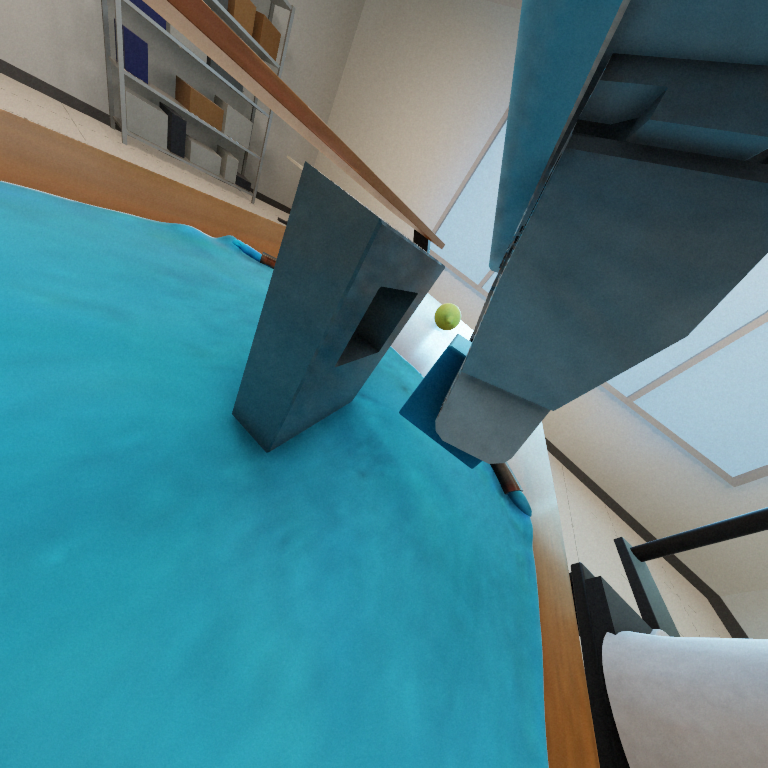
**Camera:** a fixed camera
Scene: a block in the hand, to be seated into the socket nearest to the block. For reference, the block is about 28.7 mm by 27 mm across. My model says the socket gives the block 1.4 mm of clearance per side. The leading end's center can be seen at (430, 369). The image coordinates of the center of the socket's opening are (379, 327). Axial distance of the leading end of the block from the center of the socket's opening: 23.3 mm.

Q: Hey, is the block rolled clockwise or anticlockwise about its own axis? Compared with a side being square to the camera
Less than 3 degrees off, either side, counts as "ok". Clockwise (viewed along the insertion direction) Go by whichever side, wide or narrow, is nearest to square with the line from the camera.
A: Anticlockwise

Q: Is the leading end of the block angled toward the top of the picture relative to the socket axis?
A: No

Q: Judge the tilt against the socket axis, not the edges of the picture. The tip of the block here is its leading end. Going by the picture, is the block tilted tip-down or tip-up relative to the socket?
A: tip-down

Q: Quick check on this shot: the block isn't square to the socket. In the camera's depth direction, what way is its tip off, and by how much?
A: Toward the camera, 3°

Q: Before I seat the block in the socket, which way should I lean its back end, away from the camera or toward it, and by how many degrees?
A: Toward the camera, by 3 degrees.

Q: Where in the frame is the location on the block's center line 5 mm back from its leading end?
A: (441, 378)

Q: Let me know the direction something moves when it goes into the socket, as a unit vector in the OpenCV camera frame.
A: [-0.72, -0.67, 0.16]

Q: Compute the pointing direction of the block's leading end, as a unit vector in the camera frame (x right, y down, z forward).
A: [-0.79, -0.60, 0.12]

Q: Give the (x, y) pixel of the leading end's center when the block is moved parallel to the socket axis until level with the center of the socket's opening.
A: (381, 327)
